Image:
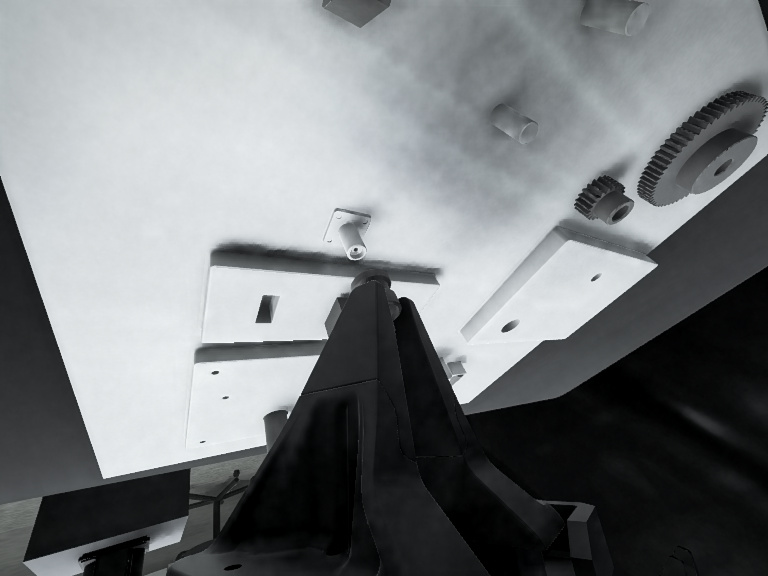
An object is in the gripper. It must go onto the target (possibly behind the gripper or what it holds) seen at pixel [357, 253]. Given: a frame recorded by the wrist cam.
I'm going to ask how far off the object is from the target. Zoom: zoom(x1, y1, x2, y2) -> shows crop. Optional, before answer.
zoom(310, 220, 410, 320)
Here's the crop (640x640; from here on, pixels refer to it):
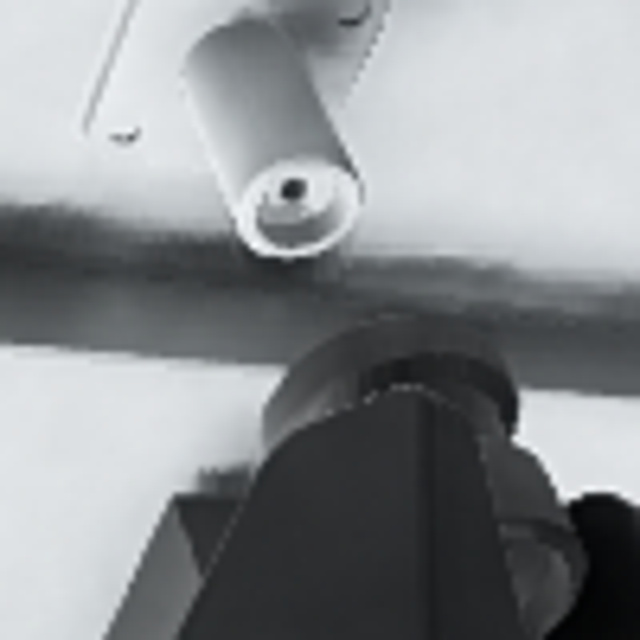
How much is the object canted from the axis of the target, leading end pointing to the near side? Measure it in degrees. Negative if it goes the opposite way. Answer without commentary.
0
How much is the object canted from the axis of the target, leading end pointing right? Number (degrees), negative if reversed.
1
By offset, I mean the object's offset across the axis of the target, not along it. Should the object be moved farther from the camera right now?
Yes
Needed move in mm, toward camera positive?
-1.7 mm
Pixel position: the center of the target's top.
x=302, y=211
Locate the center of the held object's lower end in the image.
x=382, y=402
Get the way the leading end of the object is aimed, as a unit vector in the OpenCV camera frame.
[-0.33, -0.72, 0.61]
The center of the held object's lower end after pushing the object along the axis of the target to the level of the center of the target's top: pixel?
x=290, y=195
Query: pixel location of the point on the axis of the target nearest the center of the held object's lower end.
x=395, y=417
